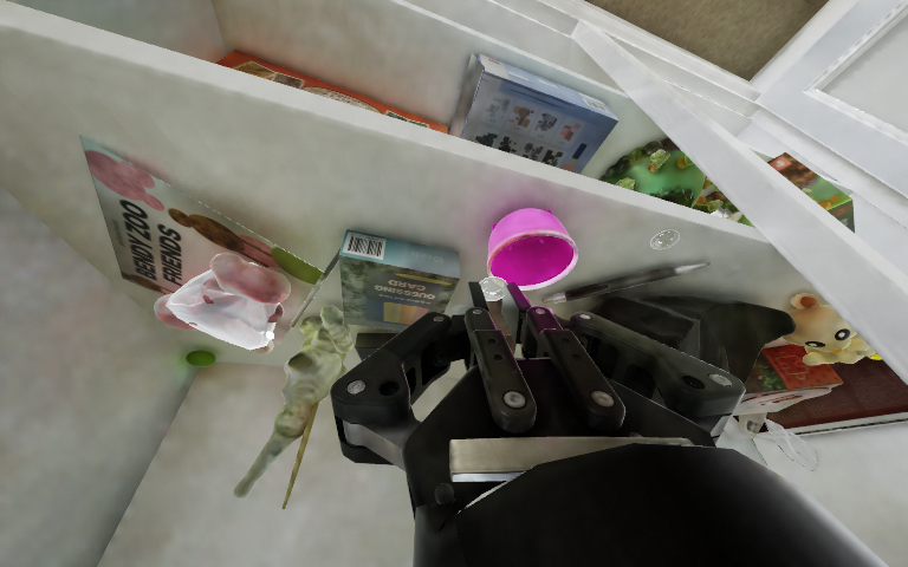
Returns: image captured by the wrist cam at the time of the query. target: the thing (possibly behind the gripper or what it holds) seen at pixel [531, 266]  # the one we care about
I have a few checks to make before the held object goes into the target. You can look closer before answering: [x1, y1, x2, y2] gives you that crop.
[390, 150, 640, 400]
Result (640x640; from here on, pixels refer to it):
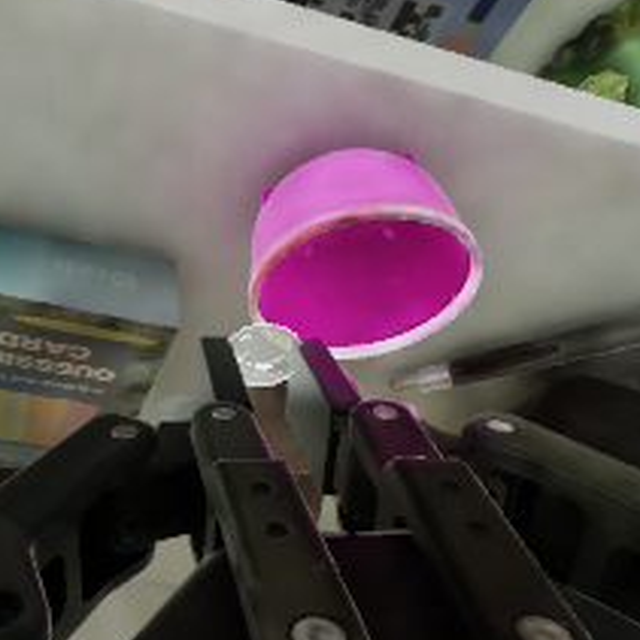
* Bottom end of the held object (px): (260, 346)
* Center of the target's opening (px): (363, 296)
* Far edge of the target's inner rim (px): (368, 353)
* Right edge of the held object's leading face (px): (298, 338)
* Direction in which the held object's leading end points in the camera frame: [-0.03, -0.73, 0.68]
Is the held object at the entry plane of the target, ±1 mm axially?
No
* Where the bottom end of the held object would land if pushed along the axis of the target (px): (254, 299)
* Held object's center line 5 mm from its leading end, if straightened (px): (262, 363)
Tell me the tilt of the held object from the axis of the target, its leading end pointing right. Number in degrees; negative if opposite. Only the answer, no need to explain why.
-2
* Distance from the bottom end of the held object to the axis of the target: 27.8 mm
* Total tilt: 7°
